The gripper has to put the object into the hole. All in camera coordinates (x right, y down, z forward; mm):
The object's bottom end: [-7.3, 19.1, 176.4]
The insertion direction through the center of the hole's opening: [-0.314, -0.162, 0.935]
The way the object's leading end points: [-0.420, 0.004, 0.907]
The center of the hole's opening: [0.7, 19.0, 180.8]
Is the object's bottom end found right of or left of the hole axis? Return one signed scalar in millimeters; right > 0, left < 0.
-9
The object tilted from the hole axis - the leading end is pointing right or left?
left
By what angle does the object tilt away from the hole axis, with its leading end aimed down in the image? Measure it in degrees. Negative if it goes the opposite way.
9
